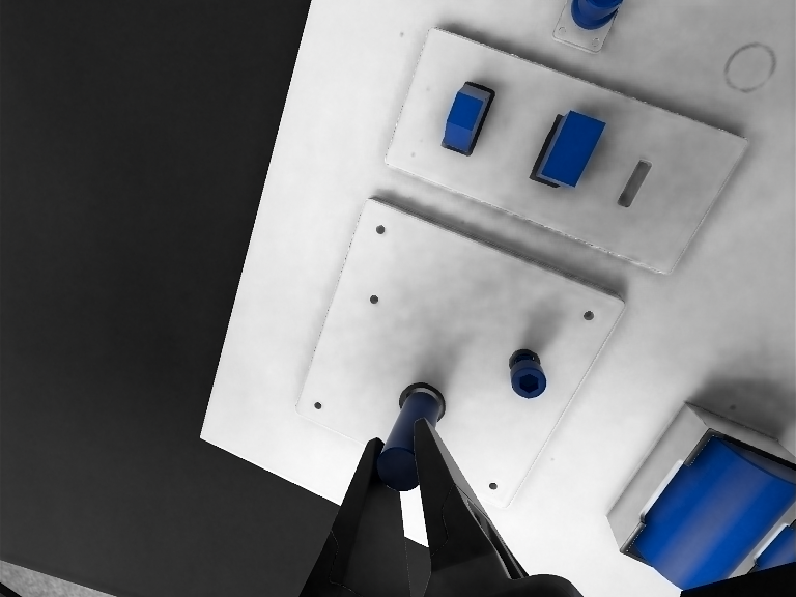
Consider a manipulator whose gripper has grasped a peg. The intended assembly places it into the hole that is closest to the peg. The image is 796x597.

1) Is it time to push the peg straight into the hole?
No. Swing the peg's tail end 5° to the far side, pivoting on its leading end. Then slide it straight in.
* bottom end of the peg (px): (421, 408)
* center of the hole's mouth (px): (422, 404)
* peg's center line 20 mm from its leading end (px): (414, 429)
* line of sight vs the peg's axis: 26°
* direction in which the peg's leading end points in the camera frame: [0.21, -0.16, 0.97]
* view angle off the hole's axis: 30°
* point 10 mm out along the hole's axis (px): (418, 416)
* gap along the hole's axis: 2.5 mm
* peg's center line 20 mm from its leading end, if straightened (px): (414, 433)
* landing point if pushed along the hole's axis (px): (422, 405)
